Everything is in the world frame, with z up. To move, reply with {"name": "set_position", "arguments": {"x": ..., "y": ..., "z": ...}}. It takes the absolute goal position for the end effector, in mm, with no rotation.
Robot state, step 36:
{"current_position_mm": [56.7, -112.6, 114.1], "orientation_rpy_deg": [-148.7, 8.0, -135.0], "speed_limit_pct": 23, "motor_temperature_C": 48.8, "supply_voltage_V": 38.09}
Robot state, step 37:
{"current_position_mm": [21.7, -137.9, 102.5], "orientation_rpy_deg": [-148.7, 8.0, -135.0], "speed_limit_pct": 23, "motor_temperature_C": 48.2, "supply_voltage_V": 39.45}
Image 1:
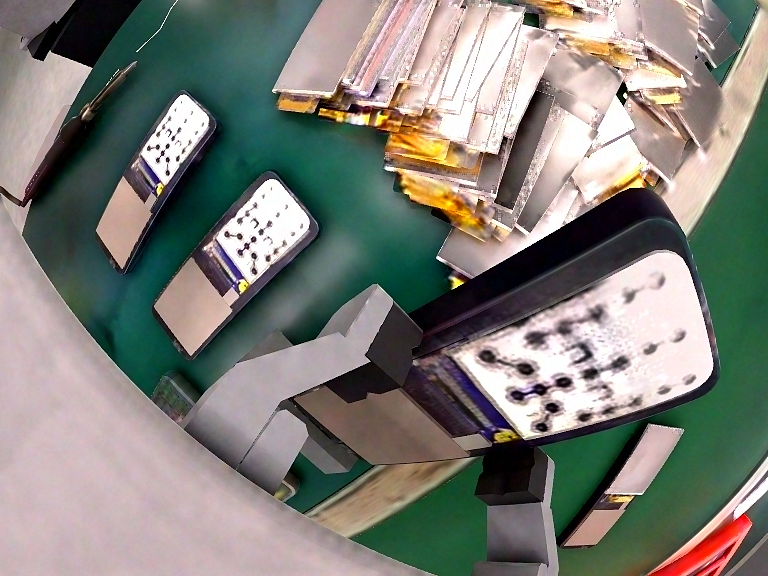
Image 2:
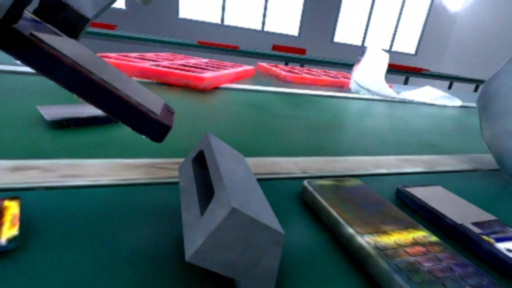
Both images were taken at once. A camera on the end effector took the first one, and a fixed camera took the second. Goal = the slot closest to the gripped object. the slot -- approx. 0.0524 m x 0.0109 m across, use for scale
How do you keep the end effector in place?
{"name": "set_position", "arguments": {"x": 21.7, "y": -137.9, "z": 102.5}}
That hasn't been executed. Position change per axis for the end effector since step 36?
[-35.0, -25.3, -11.6]
